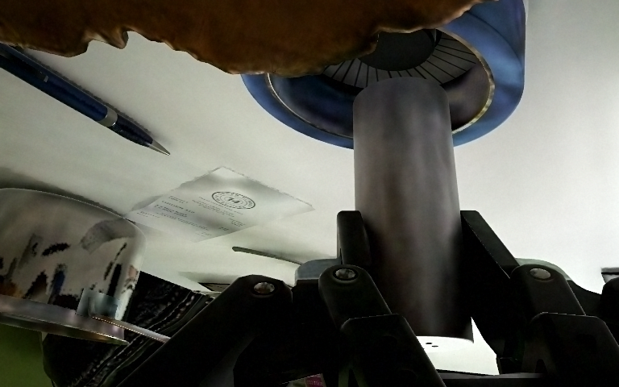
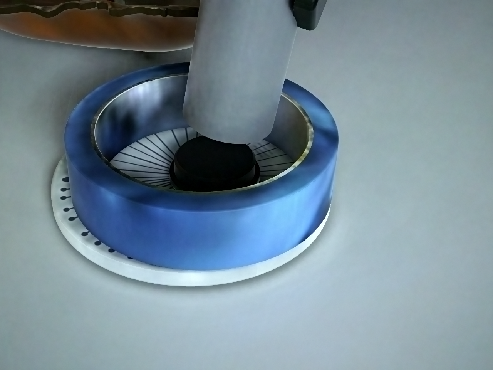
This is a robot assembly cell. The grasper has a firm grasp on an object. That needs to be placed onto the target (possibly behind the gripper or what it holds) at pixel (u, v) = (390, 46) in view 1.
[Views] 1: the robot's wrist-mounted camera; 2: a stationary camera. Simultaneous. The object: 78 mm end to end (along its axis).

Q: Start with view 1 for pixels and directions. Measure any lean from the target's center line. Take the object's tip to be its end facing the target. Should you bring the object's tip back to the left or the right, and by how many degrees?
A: The right, 9°
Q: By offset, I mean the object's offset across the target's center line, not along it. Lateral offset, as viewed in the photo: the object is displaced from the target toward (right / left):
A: Right
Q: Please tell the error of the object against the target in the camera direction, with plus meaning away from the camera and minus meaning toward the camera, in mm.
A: +4.1 mm
